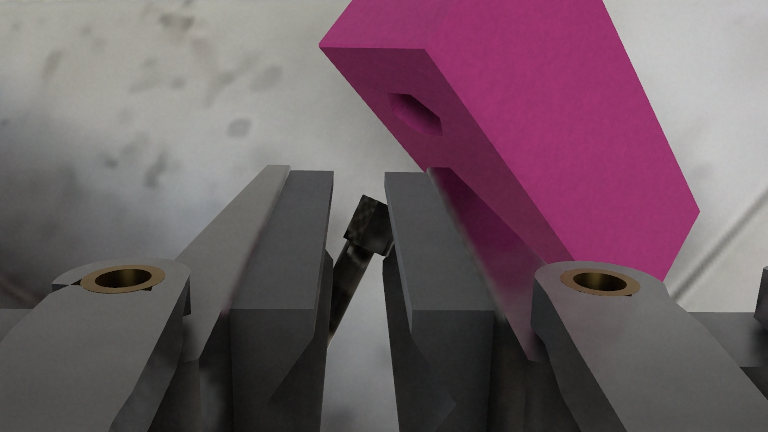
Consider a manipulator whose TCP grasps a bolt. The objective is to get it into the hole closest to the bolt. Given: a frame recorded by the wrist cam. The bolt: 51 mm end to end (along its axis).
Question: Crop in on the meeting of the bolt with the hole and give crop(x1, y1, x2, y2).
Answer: crop(210, 0, 590, 380)
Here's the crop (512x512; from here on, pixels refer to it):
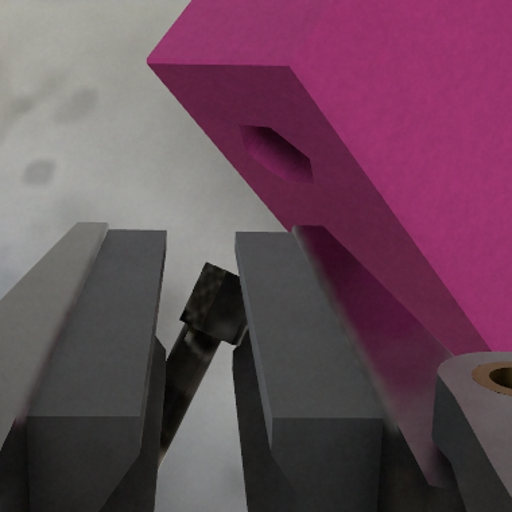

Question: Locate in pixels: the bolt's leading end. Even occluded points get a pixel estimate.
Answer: (236, 275)

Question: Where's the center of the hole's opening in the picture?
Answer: (277, 154)

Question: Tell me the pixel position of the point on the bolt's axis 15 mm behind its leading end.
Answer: (188, 377)

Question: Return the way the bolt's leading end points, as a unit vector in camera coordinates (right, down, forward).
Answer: [0.43, -0.90, 0.01]

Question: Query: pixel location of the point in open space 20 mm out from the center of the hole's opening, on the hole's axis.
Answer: (194, 272)

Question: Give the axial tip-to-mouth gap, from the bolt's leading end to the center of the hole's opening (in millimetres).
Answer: 16.3 mm

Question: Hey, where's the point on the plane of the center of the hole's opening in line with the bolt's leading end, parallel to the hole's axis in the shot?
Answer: (301, 180)

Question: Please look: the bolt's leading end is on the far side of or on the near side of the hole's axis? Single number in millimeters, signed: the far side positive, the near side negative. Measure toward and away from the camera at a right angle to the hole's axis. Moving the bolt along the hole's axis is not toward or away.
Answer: 2.6

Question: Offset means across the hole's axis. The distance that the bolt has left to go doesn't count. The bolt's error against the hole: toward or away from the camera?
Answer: Away

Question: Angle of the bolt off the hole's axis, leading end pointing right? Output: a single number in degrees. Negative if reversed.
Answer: -9

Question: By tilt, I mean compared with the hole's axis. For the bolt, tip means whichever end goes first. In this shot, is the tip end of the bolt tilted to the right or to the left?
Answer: It's tilted to the left.

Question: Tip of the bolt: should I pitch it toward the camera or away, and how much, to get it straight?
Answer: Away, 14°

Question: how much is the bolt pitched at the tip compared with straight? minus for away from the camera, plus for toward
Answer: +14°

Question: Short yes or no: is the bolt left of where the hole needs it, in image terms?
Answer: No

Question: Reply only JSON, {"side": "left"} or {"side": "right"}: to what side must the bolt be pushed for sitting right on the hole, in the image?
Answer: {"side": "left"}
